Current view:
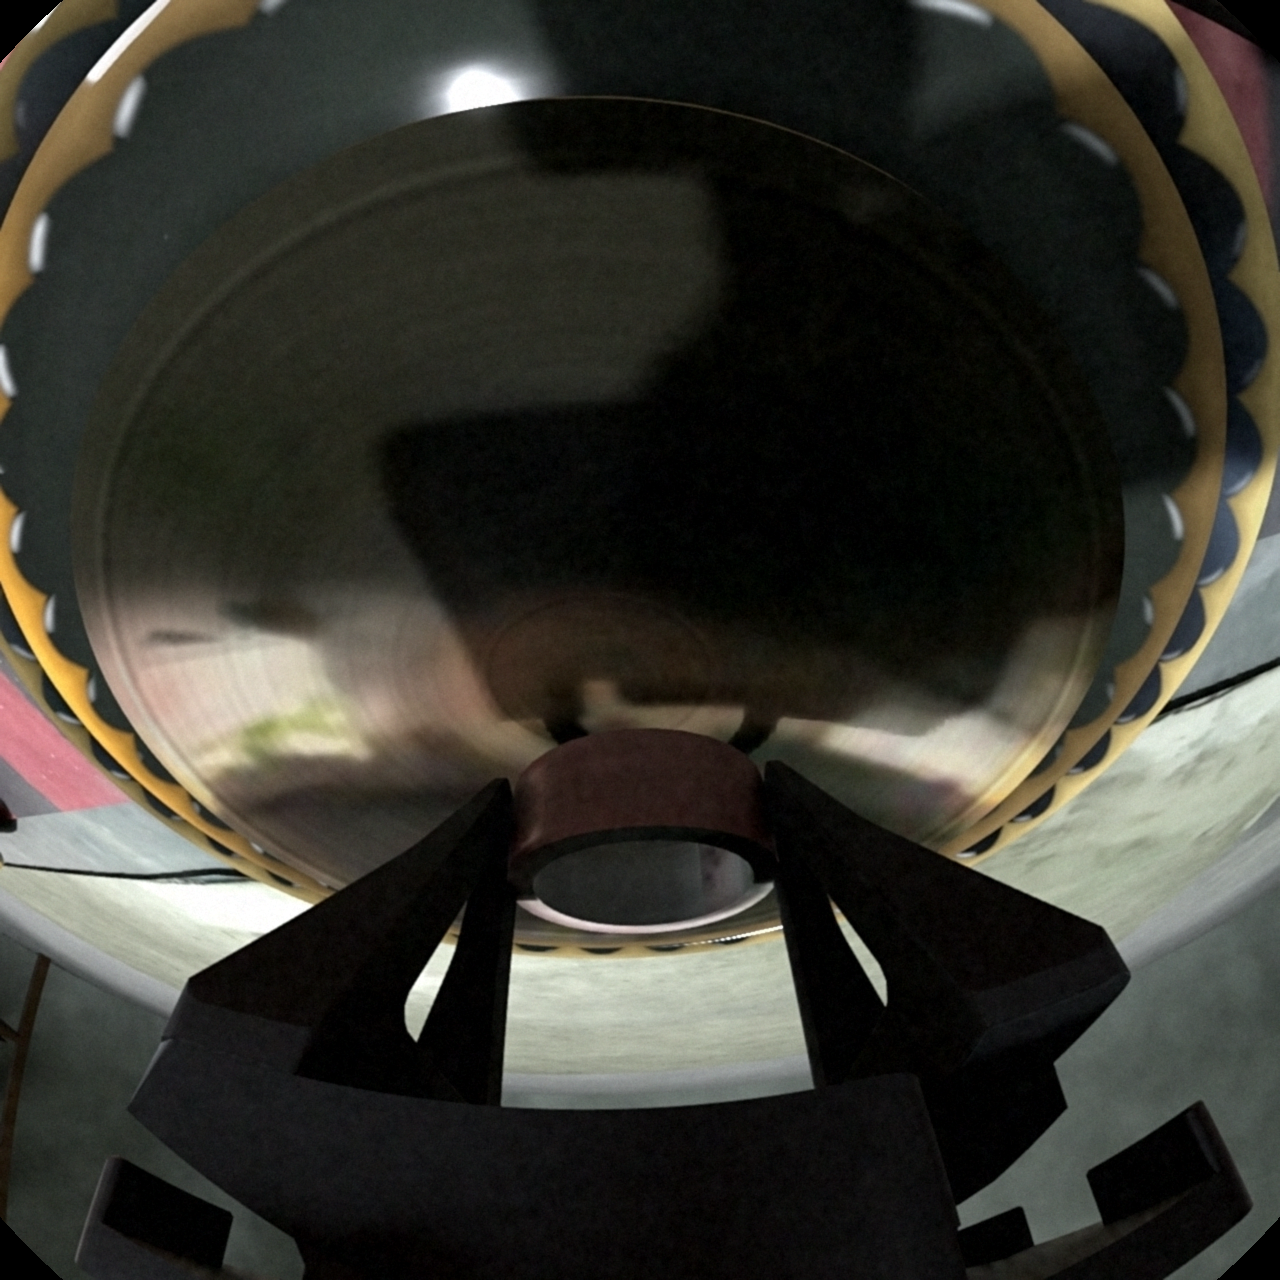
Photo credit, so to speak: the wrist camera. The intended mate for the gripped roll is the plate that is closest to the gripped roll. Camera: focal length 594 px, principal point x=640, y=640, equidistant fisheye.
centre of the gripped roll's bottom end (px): x=639, y=805
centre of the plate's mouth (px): x=593, y=782
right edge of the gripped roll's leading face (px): x=761, y=799
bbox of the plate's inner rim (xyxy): [109, 174, 1094, 937]
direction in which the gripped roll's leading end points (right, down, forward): [-0.04, -0.68, 0.73]
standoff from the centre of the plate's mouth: 1 mm
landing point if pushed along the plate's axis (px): x=639, y=802

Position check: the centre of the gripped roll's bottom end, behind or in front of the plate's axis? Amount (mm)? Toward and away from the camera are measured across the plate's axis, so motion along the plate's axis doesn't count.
behind, 8 mm

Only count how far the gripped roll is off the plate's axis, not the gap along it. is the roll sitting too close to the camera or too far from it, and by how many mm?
too far from the camera, 8 mm

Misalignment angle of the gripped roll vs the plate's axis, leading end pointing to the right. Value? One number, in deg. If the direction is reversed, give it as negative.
-1

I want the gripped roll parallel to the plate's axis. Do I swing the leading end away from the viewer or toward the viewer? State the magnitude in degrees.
toward, 1°

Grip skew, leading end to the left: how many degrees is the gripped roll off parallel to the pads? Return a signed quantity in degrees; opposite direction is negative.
0
